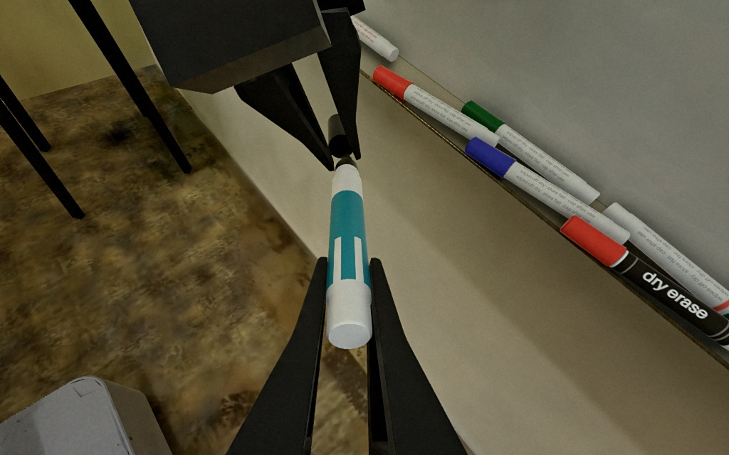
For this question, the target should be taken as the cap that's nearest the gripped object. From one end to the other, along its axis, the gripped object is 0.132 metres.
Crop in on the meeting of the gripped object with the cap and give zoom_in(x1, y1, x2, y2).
zoom_in(290, 110, 390, 210)
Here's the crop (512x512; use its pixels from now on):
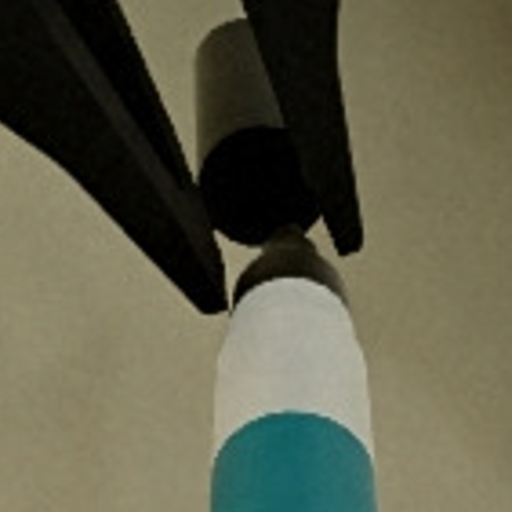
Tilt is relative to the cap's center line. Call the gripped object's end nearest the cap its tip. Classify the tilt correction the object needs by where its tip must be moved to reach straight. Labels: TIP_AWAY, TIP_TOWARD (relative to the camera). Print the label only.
TIP_TOWARD
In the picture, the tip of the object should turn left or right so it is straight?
left
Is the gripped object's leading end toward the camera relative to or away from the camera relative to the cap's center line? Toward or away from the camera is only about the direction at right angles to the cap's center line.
toward
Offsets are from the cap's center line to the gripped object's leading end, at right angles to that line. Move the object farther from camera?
Yes
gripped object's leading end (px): (289, 230)
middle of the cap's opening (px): (263, 188)
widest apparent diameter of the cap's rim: 107 px
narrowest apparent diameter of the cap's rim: 98 px
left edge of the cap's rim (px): (210, 196)
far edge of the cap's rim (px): (271, 237)
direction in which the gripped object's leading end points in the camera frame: [-0.05, -0.60, 0.80]
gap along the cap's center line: 22.0 mm
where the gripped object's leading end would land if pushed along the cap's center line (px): (275, 149)
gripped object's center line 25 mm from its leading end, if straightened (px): (307, 339)
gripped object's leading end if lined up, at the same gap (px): (276, 271)
